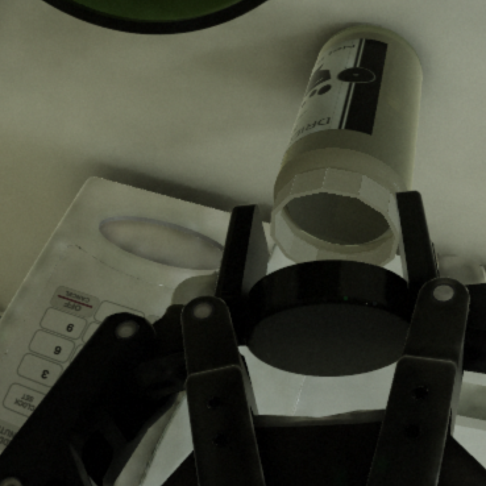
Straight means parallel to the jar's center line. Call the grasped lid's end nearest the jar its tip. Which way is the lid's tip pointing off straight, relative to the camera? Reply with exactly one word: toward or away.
toward

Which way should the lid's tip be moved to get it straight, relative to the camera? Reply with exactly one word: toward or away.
away

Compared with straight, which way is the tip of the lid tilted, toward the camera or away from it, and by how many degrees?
Toward the camera, 4.4°

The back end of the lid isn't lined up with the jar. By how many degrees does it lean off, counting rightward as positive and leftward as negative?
+11.2°

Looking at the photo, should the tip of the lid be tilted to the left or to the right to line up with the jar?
To the right.

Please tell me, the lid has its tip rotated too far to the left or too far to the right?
Too far to the left.

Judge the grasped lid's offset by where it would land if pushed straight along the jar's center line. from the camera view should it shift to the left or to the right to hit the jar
to the left

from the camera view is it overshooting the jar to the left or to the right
to the right
